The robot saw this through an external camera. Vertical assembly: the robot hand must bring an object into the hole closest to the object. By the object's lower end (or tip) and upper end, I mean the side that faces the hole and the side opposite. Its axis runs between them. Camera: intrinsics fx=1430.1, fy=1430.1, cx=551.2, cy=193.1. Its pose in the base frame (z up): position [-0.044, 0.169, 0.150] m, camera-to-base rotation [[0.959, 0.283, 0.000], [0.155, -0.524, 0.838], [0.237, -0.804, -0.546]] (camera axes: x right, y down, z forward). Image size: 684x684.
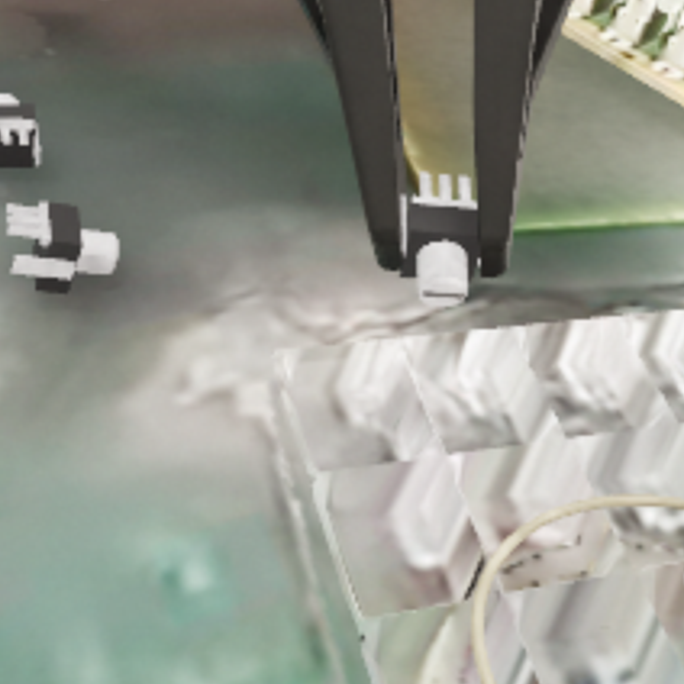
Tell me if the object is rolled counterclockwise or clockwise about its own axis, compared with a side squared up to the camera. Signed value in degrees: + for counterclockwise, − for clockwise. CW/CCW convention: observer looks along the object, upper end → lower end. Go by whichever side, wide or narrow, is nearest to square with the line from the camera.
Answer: 13
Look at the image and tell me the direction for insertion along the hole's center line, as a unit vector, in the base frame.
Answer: [0.00, 0.00, -1.00]
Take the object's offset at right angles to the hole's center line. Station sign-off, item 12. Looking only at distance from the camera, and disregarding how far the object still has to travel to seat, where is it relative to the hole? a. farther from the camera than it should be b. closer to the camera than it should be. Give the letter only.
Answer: a
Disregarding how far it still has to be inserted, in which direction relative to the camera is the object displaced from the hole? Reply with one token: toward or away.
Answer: away
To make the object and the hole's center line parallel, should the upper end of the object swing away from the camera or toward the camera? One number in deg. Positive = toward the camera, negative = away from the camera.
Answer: -13
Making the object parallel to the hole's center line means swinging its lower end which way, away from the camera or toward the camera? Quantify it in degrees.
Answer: 13° toward
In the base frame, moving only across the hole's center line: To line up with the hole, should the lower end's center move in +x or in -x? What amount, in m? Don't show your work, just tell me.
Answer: 0.0059 m -x
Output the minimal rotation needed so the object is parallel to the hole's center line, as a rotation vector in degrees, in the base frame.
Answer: [-13, -2, 0]
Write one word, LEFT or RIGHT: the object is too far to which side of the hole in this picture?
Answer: RIGHT
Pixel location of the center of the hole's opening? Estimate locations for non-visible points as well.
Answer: (356, 403)
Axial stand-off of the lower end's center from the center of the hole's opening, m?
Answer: 0.0253 m
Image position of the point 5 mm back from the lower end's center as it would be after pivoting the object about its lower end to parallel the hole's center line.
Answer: (442, 236)
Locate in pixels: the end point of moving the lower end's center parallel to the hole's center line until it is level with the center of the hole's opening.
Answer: (400, 404)
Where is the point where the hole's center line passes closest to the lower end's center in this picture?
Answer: (387, 263)
